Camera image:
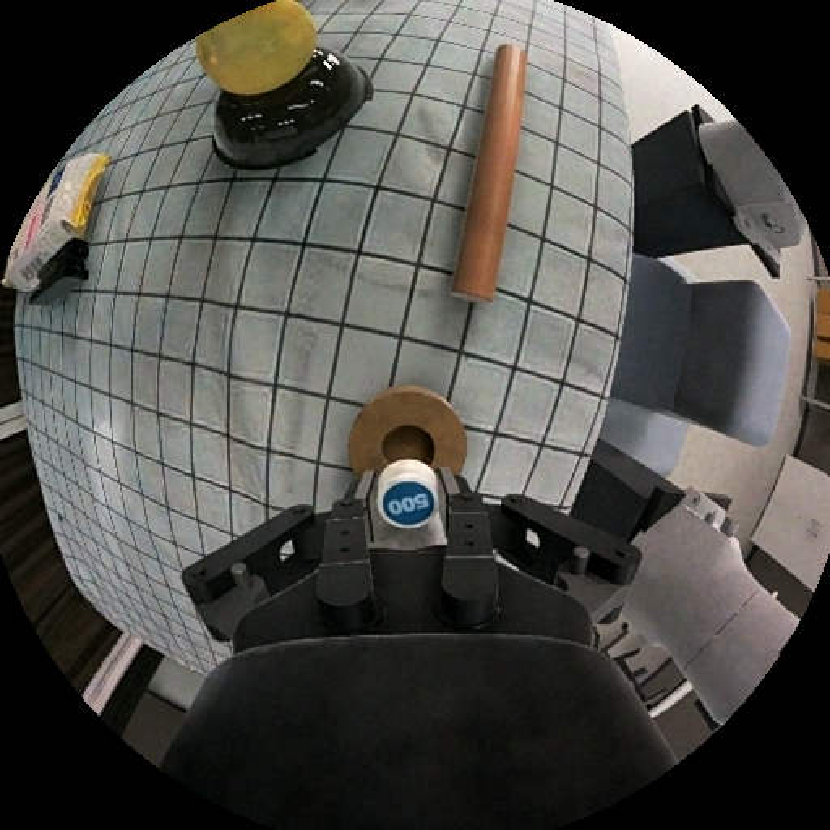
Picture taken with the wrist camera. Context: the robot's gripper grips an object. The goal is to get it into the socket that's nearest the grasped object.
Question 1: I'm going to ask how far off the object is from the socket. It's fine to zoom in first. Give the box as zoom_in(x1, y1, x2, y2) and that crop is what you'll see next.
zoom_in(330, 400, 500, 570)
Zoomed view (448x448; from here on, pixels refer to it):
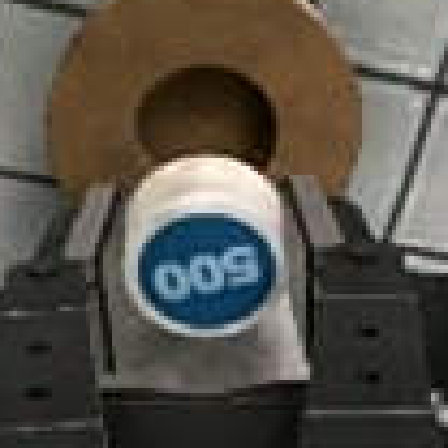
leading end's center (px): (205, 227)
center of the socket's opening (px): (205, 134)
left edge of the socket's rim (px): (131, 138)
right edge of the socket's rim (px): (278, 129)
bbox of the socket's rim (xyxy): [131, 64, 278, 199]
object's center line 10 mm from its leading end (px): (206, 253)
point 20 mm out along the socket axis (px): (207, 170)
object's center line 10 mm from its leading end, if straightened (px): (206, 253)
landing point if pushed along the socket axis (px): (201, 168)
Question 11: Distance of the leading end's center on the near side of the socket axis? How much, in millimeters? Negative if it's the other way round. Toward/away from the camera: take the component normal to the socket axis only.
-8.4
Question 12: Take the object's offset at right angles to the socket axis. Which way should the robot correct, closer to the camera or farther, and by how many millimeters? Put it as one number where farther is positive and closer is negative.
-8.4 mm
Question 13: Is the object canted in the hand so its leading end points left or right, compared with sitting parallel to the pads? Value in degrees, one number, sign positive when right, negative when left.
0
